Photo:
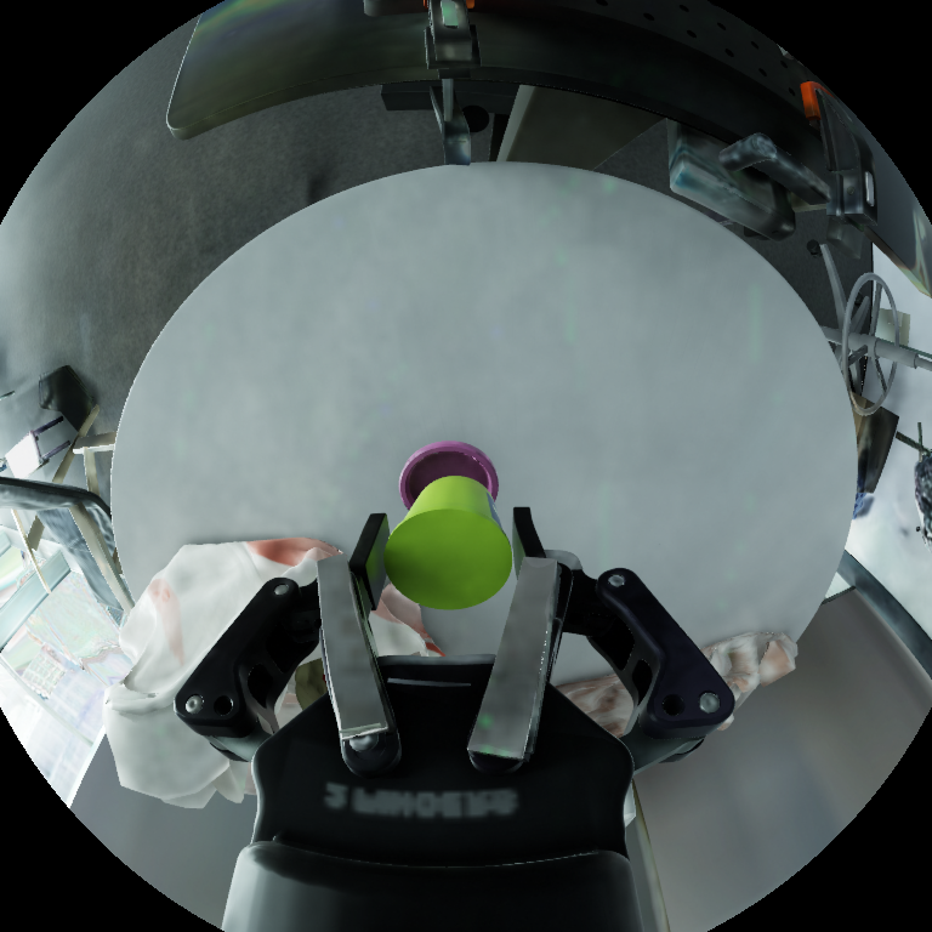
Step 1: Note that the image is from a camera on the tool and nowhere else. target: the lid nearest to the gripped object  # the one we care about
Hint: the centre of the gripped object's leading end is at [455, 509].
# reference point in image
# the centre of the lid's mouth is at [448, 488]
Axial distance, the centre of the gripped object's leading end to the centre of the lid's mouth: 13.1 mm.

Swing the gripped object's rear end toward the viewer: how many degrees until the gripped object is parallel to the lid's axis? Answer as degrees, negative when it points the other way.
-6.2
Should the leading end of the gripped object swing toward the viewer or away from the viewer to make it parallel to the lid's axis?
Toward
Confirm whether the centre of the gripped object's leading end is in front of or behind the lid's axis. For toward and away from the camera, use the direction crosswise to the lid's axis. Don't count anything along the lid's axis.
Behind
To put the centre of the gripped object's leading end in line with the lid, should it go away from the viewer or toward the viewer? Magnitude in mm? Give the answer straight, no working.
4.2 mm toward
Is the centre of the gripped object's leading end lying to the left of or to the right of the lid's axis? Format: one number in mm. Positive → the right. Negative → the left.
3.9
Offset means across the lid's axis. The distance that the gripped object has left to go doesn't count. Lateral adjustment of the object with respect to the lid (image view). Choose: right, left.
Left
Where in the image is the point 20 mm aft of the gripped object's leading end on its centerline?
[454, 529]
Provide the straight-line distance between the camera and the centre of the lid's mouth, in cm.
18.3 cm
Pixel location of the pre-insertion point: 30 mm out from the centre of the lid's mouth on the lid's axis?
[446, 521]
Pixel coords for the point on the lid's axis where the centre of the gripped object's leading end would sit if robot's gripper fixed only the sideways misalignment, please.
[447, 501]
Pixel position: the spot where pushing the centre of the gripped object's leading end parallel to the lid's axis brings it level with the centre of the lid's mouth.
[455, 496]
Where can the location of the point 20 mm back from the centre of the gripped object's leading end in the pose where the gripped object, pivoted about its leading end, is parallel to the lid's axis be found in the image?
[454, 533]
